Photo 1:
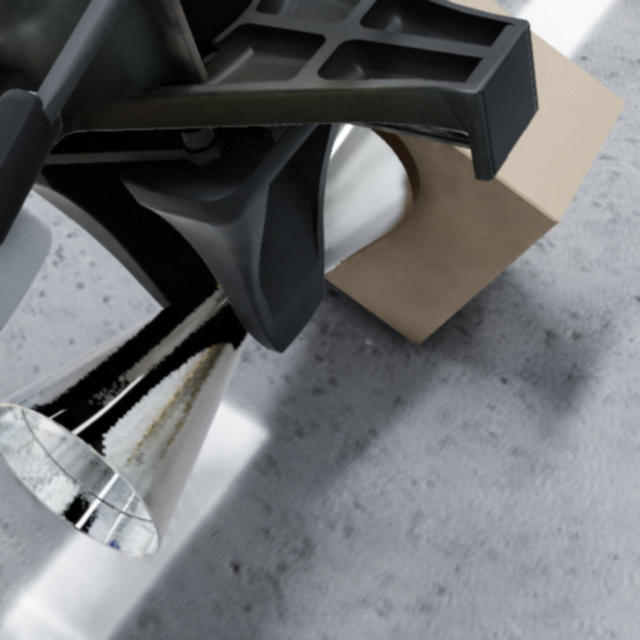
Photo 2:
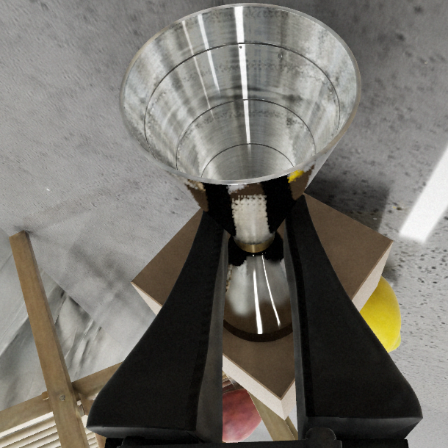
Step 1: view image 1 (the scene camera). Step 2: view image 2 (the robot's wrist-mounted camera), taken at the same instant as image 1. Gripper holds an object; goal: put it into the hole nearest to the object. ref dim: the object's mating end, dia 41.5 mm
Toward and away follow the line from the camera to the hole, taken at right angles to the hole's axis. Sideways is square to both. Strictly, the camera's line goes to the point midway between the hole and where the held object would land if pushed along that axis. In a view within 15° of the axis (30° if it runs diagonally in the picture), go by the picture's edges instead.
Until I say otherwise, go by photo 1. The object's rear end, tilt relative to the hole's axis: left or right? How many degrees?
left, 4°
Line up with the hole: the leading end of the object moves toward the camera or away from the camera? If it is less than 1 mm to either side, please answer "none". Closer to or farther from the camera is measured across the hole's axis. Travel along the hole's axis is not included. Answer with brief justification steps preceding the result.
Photo 1: leading end at [345, 175], hole at [347, 161]
Photo 2: leading end at [259, 285], hole at [261, 292]
Let g be the gap along the axis, d the offset away from photo 1's camera, and s the offset to the right in photo 1
s ≈ 1.7 mm
In photo 1 it looks 3.2 mm out along the axis: 0.79 g + 0.62 d = 3.2
In photo 2 it looks -0.1 mm across the axis (right is positive): 0.73 d - 0.68 s = -0.1
Solving: g = 2.9 mm, d = 1.4 mm
Answer: toward
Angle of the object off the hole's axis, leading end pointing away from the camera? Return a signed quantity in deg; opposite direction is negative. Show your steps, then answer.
If it were straight, the object would be seen about 52° from end-on
It's seen about 51° from end-on
Its rear end leans 52 - 51 = 1° toward the camera, so its leading end points away from the camera
Answer: +1
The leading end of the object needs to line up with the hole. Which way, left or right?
left
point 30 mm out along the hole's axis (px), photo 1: [292, 236]
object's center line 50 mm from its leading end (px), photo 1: [239, 294]
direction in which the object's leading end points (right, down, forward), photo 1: [0.53, -0.65, 0.54]
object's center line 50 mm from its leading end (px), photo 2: [253, 231]
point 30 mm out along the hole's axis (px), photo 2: [255, 260]
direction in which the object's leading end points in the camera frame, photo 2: [0.09, 0.45, 0.89]
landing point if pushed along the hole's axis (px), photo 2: [260, 288]
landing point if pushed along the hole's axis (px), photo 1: [350, 168]
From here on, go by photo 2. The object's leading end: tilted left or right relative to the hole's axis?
left
